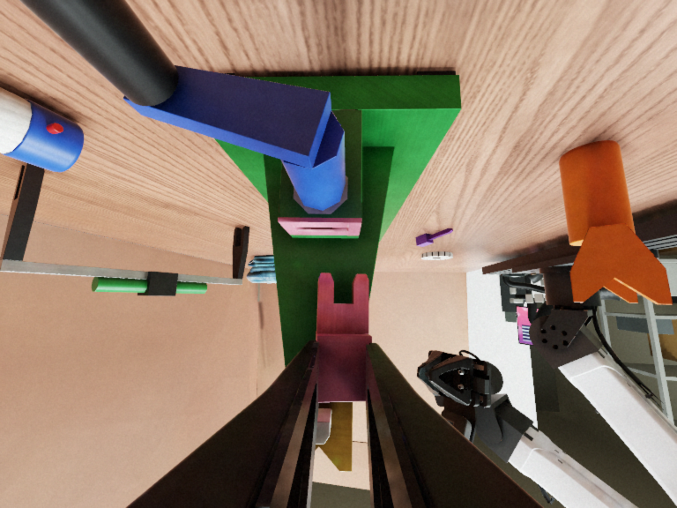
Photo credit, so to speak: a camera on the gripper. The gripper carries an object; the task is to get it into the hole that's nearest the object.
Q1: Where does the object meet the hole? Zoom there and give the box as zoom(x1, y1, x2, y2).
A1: zoom(220, 110, 500, 390)
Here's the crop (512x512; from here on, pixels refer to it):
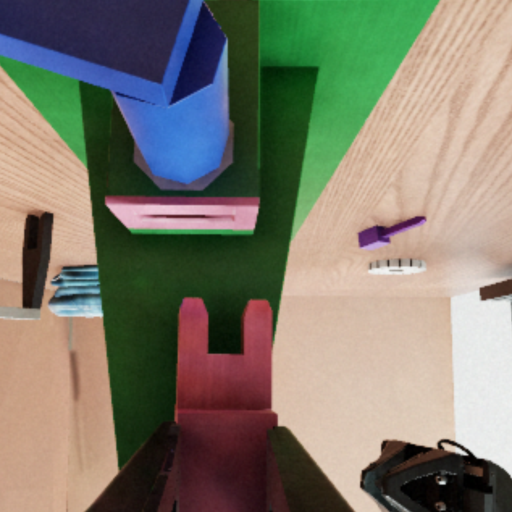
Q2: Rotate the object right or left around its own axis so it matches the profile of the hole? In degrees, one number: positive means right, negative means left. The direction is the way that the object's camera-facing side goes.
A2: -8.2
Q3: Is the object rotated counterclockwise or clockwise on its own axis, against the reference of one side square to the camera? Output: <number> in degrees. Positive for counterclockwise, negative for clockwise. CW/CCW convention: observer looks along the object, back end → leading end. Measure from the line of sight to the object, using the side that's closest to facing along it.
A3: -7.4
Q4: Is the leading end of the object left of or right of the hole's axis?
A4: Right
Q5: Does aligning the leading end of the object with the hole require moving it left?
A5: Yes
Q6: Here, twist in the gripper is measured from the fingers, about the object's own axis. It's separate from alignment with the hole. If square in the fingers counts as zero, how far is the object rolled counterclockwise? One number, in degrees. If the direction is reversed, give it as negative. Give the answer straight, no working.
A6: -7.4
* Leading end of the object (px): (225, 299)
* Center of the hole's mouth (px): (186, 218)
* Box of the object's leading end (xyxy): [181, 297, 270, 301]
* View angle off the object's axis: 84.6°
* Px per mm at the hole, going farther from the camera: 1.1
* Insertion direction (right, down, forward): [0.02, -0.99, 0.16]
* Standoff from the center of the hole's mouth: 18.4 mm
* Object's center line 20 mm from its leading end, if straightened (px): (223, 393)
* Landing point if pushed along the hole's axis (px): (226, 218)
